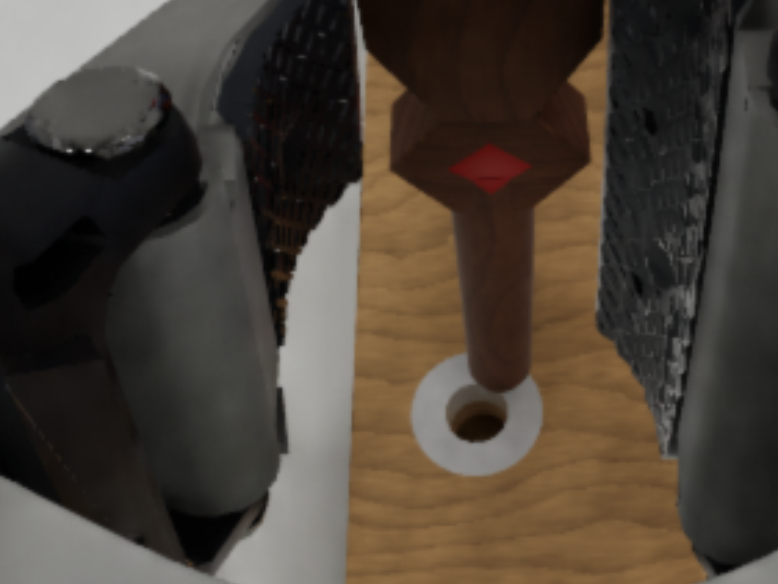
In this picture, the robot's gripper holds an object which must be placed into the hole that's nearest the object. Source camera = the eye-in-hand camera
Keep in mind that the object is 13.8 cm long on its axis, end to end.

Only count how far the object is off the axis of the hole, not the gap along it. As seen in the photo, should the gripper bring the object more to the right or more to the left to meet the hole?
It should bring it more to the left.
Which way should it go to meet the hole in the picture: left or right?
Left
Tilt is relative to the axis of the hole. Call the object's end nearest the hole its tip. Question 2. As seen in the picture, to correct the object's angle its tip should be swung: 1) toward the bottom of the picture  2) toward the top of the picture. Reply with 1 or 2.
2
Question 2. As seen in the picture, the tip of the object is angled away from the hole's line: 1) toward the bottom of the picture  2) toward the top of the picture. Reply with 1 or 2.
1
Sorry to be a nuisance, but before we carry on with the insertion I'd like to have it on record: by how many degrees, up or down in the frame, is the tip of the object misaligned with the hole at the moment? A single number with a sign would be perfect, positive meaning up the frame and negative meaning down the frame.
-6°
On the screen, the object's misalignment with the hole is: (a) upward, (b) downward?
(a) upward
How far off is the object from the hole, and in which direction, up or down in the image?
5.8 mm up
